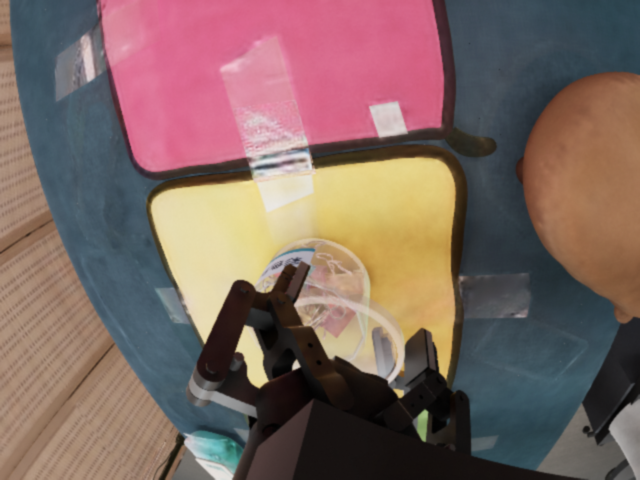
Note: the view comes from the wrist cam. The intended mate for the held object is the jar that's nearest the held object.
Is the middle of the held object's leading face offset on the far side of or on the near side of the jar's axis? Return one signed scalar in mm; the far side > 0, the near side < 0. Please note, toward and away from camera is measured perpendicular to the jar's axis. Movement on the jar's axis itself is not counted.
-6.2
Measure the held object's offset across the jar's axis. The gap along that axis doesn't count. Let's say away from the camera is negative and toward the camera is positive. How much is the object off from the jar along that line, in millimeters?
+6.2 mm
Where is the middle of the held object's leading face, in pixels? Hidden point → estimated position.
(332, 345)
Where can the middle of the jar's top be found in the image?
(302, 331)
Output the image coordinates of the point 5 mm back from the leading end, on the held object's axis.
(331, 350)
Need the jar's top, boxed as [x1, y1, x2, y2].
[245, 280, 364, 371]
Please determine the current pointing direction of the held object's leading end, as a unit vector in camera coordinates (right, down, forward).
[0.18, -0.44, 0.88]
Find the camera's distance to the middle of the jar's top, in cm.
24.1 cm
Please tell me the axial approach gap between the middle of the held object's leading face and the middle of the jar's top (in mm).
12.7 mm
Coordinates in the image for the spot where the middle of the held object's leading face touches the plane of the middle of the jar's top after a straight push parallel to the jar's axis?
(334, 333)
